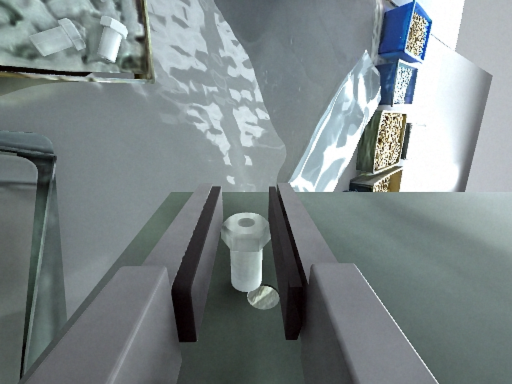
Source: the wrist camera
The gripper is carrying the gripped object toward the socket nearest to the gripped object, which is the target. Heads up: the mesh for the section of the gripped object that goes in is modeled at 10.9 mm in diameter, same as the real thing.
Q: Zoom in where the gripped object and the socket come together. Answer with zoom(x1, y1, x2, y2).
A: zoom(160, 180, 320, 340)
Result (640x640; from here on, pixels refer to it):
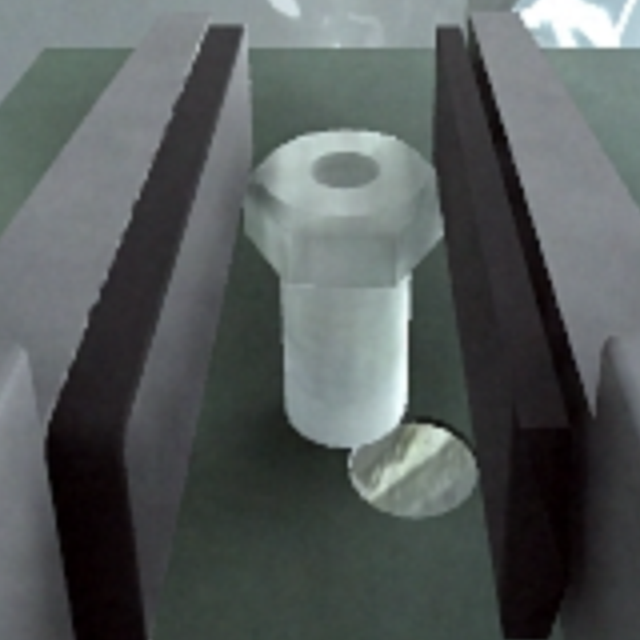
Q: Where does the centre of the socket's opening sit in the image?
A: [413, 464]
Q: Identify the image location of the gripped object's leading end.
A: [345, 406]
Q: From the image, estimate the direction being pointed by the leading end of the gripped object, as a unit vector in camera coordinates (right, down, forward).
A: [-0.01, 0.92, 0.40]
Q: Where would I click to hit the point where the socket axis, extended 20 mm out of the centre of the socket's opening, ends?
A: [417, 276]
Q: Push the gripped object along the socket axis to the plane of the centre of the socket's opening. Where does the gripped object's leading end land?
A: [346, 421]
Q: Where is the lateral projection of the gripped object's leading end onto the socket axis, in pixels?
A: [414, 448]
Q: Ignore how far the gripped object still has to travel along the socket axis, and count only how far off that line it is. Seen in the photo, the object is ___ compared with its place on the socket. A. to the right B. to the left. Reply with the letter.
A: B
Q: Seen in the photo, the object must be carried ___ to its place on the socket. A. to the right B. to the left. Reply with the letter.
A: A
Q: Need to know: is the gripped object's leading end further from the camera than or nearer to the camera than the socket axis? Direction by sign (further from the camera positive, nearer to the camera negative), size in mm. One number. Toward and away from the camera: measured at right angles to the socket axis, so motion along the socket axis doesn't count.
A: 5
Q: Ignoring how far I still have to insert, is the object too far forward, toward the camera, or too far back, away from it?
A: It's too far back.
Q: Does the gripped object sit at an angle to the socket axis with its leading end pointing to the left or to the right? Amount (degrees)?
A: left, 0.6°
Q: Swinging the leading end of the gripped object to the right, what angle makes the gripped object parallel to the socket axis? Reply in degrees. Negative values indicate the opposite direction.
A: 0.6
